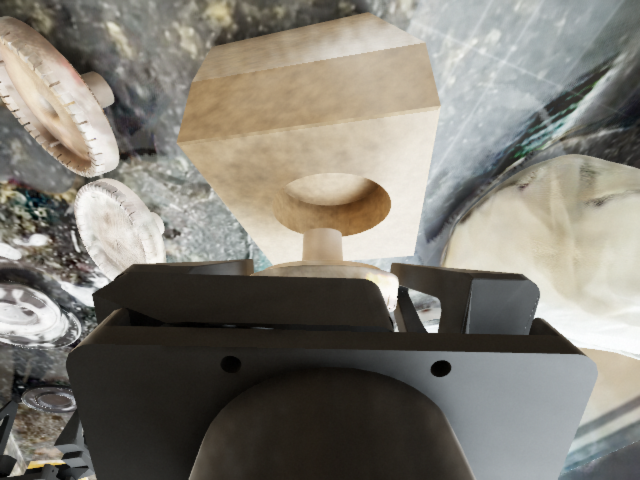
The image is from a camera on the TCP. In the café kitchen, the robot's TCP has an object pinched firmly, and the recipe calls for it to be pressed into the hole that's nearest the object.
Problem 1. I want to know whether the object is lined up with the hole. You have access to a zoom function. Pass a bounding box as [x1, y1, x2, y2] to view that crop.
[160, 110, 410, 360]
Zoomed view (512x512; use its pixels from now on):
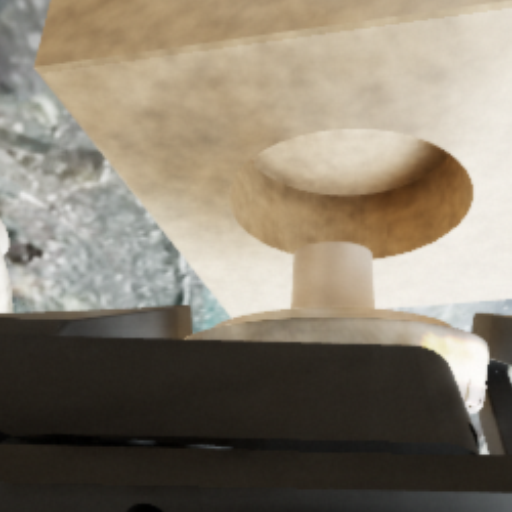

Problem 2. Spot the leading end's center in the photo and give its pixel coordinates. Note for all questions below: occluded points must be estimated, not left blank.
(332, 253)

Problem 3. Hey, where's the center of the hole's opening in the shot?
(350, 205)

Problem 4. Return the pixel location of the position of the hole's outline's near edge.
(351, 128)

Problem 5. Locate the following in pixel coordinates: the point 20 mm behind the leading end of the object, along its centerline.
(332, 334)

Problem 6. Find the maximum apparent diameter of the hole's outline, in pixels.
245 px

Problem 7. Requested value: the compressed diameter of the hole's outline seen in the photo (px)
132 px

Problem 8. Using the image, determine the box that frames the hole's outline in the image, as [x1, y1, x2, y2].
[228, 129, 473, 260]

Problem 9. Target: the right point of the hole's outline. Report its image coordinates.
(472, 203)

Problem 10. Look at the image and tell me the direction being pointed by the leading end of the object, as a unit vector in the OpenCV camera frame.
[0.00, -0.95, 0.31]

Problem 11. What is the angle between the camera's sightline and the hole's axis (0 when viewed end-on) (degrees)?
57.9 degrees

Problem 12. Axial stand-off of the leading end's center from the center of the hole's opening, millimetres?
13 mm

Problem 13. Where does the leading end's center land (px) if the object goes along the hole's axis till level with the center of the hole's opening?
(332, 206)

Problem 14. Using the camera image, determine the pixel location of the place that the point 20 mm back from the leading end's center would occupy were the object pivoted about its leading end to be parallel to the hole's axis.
(333, 330)

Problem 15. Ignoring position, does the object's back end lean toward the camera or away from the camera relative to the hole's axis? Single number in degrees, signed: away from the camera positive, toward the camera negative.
+9.2
